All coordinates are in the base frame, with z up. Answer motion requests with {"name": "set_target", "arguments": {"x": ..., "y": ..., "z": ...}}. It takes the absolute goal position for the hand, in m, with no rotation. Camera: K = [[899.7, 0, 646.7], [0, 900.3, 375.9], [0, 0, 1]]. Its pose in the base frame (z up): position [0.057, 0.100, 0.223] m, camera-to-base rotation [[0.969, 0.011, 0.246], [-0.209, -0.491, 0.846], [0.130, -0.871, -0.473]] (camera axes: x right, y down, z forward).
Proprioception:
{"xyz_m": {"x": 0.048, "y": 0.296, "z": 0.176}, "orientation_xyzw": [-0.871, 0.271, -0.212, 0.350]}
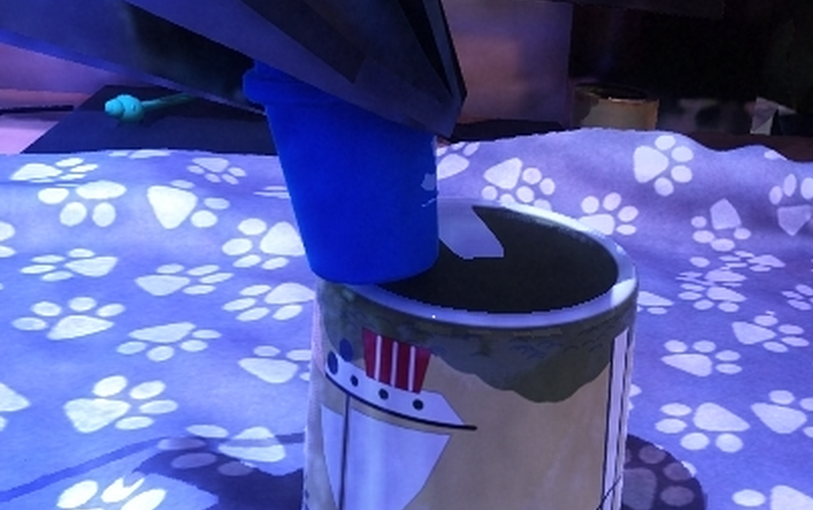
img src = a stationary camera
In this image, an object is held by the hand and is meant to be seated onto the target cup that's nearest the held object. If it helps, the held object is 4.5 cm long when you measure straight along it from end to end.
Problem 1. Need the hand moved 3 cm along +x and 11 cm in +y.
{"name": "set_target", "arguments": {"x": 0.078, "y": 0.406, "z": 0.176}}
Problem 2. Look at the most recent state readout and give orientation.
[-0.871, 0.271, -0.212, 0.350]
